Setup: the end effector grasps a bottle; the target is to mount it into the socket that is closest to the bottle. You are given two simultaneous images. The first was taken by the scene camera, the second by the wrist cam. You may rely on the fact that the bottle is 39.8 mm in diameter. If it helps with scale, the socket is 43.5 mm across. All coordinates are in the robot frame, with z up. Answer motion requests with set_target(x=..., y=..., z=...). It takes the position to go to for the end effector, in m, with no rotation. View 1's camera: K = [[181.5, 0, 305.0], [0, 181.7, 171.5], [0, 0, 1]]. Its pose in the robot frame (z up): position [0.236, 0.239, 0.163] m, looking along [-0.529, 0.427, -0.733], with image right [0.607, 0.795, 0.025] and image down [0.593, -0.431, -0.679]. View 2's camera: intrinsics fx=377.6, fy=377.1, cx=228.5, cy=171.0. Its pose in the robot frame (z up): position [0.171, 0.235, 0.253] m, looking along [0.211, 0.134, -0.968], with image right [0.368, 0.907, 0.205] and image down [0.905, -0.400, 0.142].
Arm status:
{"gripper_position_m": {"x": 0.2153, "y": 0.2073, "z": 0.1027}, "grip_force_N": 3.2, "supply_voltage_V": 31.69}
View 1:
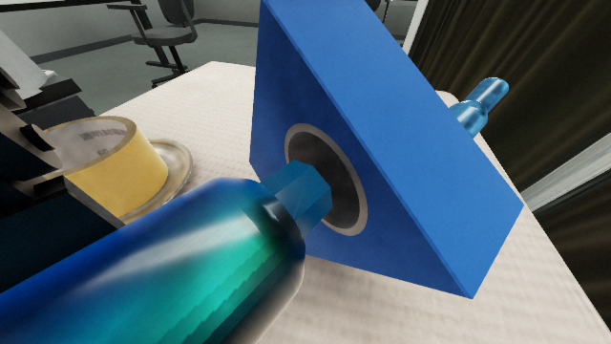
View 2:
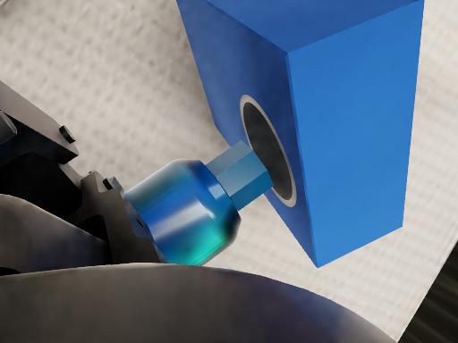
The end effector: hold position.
set_target(x=0.2153, y=0.2073, z=0.1027)
